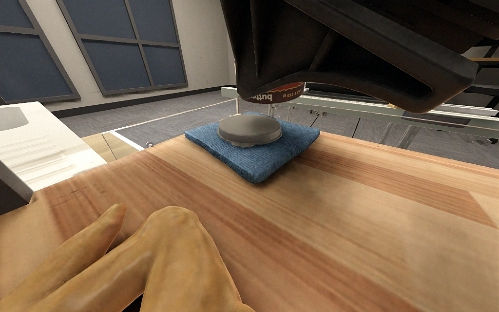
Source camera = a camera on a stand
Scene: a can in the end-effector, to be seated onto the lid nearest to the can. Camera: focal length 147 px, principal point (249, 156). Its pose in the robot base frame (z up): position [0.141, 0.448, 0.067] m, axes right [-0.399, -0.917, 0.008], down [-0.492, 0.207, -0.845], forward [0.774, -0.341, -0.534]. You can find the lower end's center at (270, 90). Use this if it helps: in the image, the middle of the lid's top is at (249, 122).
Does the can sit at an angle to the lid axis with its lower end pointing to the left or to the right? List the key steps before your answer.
Lower end at (270, 90)
10 mm back along its center line: (270, 79)
If it were straight, that would be at (270, 79)
The difference has a component of 0.8 px to the left
At about 1.03 px/mm, that's 0.8 / 1.03 = 0.8 mm
Its upper end leans asin(0.8 / 10) = 5° that way, so its lower end points to the right
=> Right
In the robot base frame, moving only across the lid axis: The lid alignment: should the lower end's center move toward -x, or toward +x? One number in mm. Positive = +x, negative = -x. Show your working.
Move to the right ≈ -19.2 mm, along [-0.46, -0.89, 0.00]
Move away from the viewer ≈ -19.6 mm, along [0.89, -0.46, 0.00]
x: -19.2 × -0.46 + -19.6 × 0.89 = -8.6 mm
=> -8.6
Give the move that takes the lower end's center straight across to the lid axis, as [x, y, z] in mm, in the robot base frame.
[-8.5, 26.1, 0.0]
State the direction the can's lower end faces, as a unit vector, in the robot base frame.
[0.12, -0.15, -0.98]
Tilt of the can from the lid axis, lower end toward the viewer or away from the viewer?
Away
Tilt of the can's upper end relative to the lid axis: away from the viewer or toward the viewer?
Toward
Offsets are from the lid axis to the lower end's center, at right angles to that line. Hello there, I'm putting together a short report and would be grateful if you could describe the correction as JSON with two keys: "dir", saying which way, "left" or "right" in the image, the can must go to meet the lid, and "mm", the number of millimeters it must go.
{"dir": "left", "mm": 19.2}
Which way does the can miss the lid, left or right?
right
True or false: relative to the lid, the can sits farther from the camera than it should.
True
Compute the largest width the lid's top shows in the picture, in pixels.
63
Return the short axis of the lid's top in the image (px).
22
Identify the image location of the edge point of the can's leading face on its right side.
(303, 88)
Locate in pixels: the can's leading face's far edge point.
(268, 80)
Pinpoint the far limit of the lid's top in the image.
(251, 113)
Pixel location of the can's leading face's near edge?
(271, 103)
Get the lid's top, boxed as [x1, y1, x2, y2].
[218, 113, 280, 135]
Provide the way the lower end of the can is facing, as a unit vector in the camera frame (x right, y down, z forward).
[0.08, 0.74, 0.67]
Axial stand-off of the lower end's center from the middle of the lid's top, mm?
27.8 mm
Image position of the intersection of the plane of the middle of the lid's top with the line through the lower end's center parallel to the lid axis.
(268, 117)
